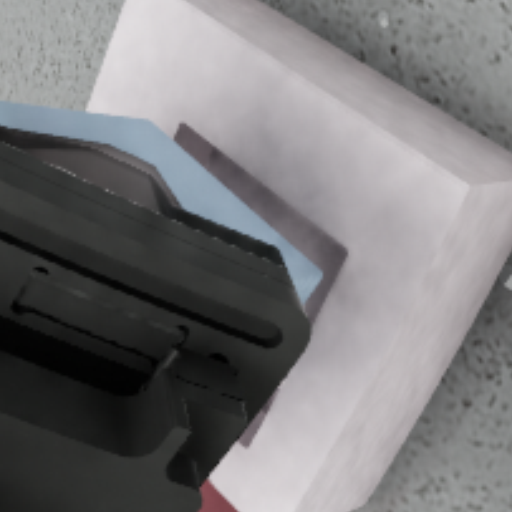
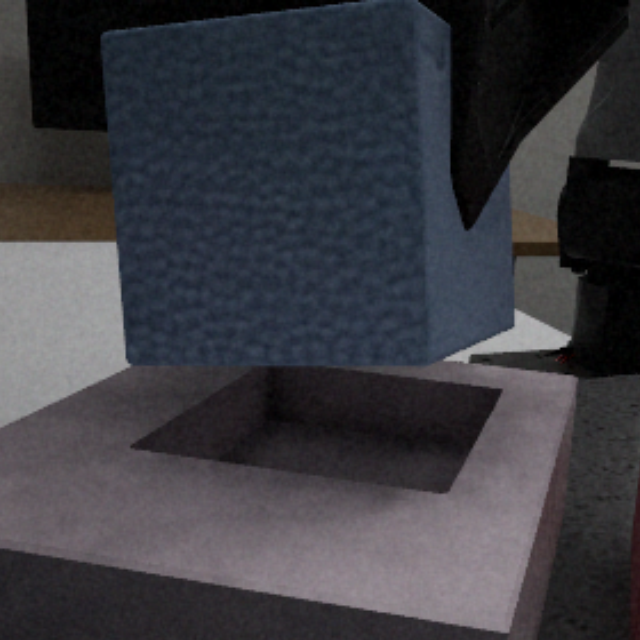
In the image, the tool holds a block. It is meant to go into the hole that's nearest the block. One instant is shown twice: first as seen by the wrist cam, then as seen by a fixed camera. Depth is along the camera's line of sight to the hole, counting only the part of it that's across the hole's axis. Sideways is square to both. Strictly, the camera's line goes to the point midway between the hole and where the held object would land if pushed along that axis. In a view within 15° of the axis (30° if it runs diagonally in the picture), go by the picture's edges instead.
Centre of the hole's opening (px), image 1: (213, 283)
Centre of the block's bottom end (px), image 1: (169, 290)
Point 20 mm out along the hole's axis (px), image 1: (149, 292)
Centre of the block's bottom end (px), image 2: (343, 345)
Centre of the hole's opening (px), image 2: (341, 414)
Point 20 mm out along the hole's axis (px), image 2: (344, 316)
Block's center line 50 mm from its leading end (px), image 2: (328, 81)
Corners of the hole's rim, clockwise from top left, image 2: (126, 447), (268, 359), (504, 389), (447, 494)
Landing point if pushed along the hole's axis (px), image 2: (341, 414)
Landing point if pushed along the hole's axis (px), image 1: (213, 283)

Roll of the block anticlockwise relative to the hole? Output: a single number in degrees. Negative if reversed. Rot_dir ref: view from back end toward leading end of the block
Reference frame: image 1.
-5

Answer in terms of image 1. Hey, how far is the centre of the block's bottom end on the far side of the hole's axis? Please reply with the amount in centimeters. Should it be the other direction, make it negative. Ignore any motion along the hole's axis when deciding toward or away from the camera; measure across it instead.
0.00

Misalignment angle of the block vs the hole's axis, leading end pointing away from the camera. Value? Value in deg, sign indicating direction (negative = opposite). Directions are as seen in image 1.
11

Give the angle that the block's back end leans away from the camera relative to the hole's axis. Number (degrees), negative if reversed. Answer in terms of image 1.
-11

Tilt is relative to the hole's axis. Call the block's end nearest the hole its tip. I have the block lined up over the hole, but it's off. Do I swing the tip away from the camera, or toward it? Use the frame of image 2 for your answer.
Away from the camera.

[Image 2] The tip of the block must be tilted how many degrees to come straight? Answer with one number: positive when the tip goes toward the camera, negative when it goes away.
-9°
